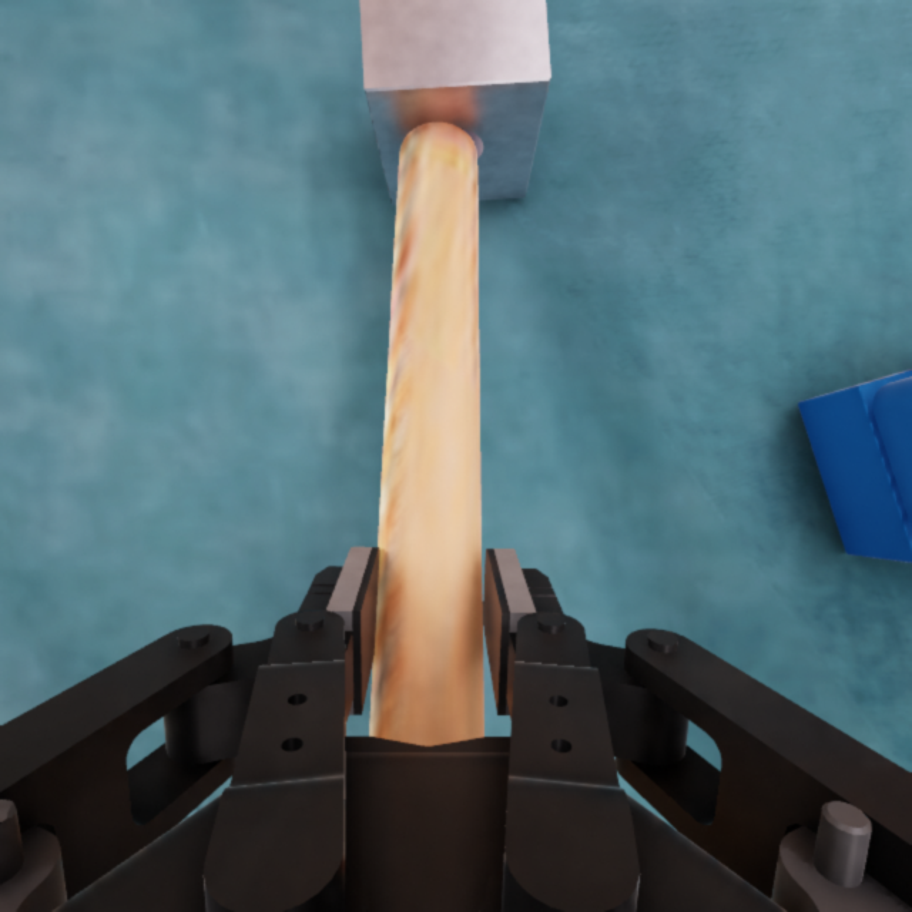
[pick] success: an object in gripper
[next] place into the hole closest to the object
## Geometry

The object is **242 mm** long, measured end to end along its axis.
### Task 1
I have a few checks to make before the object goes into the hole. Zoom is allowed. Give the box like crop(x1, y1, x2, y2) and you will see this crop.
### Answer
crop(240, 60, 610, 430)
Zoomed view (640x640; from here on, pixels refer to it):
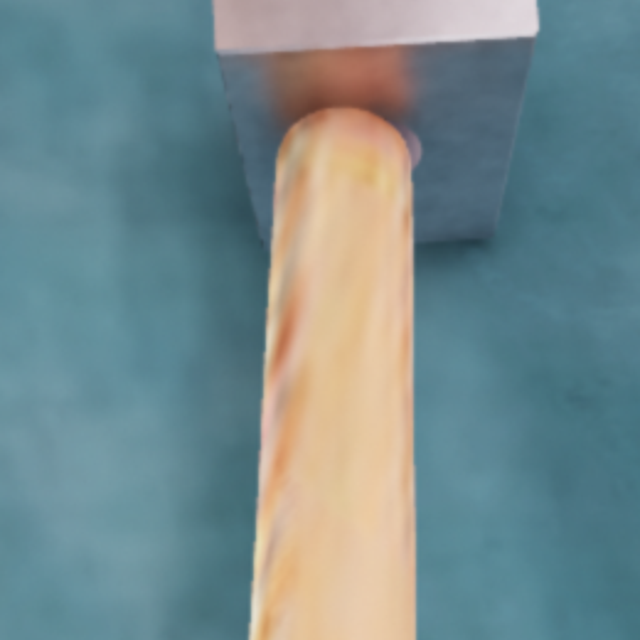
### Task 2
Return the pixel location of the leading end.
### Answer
(343, 161)
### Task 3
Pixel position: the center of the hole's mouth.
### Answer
(352, 156)
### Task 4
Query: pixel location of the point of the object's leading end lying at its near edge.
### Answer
(341, 103)
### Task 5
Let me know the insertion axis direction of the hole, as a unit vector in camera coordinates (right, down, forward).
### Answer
[-0.06, -1.00, 0.07]
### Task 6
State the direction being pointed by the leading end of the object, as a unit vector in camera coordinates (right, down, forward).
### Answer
[0.00, -0.92, 0.40]
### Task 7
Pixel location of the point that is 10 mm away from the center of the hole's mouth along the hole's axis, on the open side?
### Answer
(354, 204)
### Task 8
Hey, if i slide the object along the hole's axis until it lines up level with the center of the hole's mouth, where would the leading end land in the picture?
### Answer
(342, 140)
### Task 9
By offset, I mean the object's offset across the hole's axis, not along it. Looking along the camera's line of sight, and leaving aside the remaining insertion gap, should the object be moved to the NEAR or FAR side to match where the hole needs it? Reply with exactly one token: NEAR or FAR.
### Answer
FAR
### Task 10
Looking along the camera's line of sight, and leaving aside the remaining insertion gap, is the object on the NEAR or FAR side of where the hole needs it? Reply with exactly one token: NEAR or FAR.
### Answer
NEAR
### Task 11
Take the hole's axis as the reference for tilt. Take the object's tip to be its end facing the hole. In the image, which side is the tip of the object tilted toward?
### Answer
Right
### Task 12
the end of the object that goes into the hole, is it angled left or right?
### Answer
right
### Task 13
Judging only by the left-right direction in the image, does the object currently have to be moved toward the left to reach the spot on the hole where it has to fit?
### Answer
No
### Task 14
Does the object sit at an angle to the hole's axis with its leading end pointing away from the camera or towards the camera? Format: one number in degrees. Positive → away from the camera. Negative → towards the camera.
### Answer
20
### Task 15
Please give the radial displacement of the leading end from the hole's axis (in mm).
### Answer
6.0 mm
